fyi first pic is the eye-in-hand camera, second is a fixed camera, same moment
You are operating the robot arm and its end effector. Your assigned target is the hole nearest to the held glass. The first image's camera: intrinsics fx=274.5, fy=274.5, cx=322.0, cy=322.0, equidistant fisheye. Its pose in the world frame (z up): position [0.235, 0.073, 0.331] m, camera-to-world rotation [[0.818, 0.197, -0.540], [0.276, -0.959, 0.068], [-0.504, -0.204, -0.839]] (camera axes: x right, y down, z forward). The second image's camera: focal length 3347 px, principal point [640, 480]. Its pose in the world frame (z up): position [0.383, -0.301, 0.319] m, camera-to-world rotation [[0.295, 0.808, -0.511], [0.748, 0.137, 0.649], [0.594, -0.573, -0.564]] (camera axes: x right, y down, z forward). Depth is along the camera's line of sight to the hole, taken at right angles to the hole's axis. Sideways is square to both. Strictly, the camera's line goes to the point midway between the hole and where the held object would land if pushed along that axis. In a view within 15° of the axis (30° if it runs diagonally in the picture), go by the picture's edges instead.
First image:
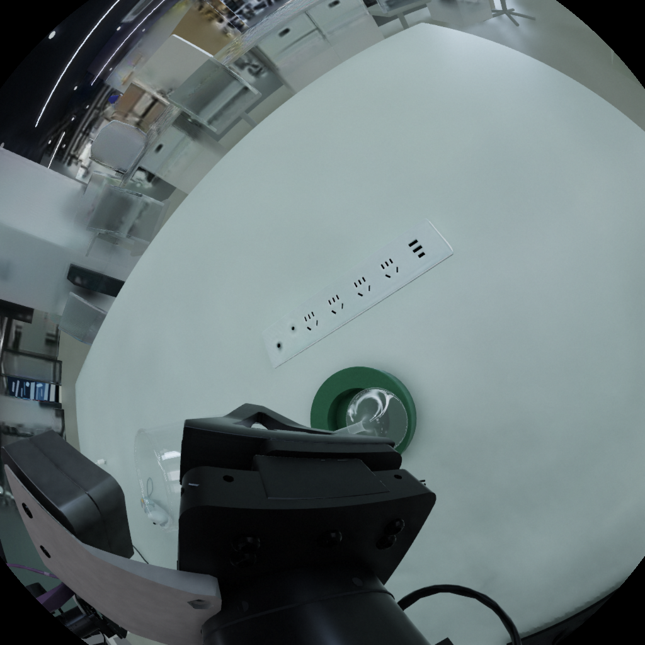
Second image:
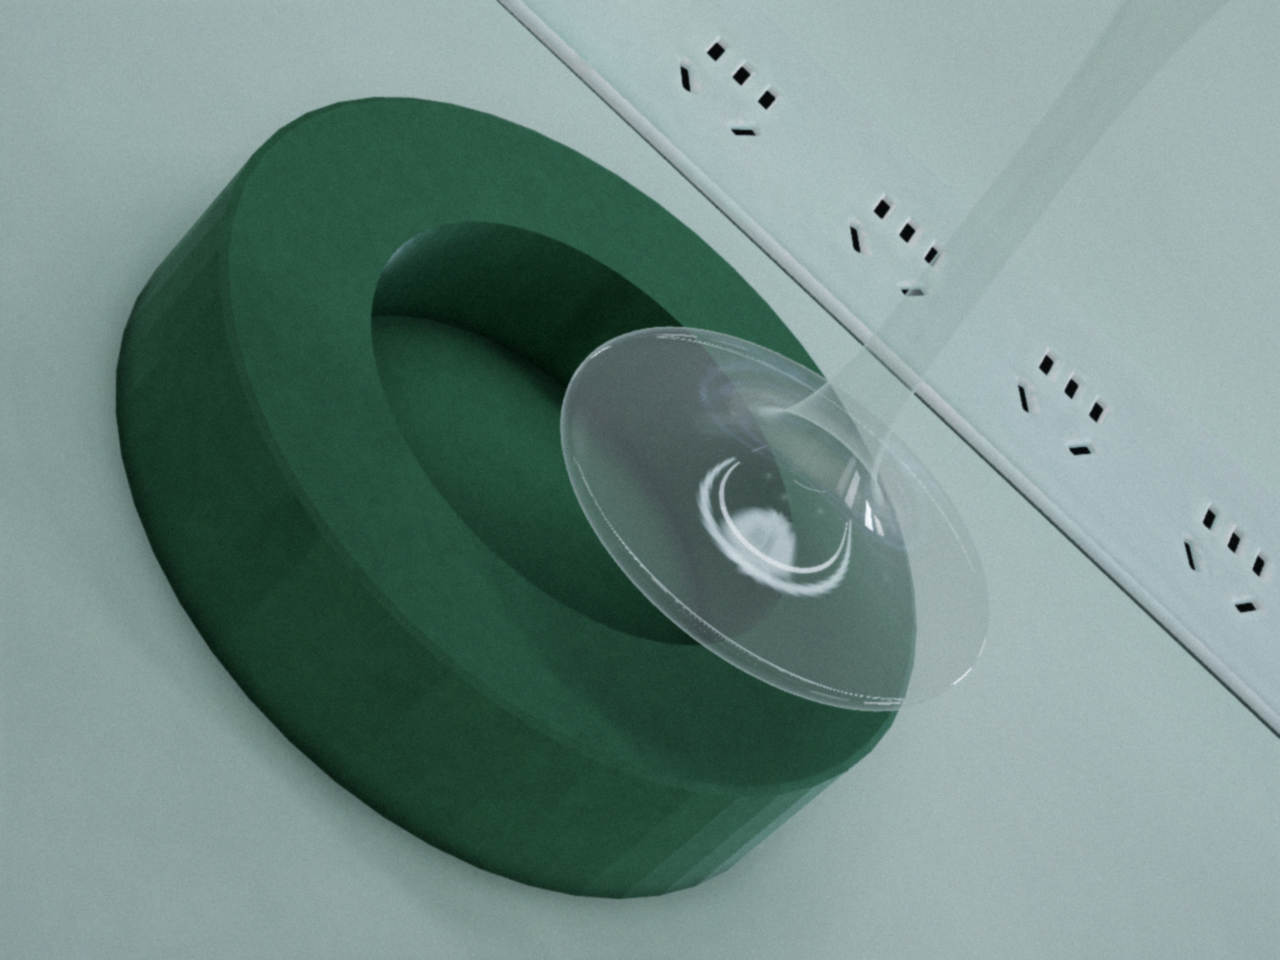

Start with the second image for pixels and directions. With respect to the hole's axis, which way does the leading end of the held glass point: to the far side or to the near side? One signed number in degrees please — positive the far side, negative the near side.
0.8

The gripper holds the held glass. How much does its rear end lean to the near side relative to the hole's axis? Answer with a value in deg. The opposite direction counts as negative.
0.8
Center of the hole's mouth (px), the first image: [356, 421]
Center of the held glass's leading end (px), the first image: [376, 420]
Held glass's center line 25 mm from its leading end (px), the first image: [364, 425]
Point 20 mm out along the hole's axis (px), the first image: [349, 423]
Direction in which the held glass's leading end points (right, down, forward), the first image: [0.61, 0.13, 0.78]
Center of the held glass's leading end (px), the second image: [773, 520]
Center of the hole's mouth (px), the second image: [589, 427]
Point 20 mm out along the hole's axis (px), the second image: [674, 342]
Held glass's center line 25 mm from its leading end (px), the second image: [869, 397]
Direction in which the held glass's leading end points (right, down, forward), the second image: [-0.49, 0.66, 0.57]
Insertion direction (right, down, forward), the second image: [-0.59, 0.57, 0.56]
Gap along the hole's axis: 15.7 mm
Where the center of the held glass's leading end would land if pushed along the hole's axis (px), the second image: [704, 584]
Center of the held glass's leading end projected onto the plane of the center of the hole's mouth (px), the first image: [381, 418]
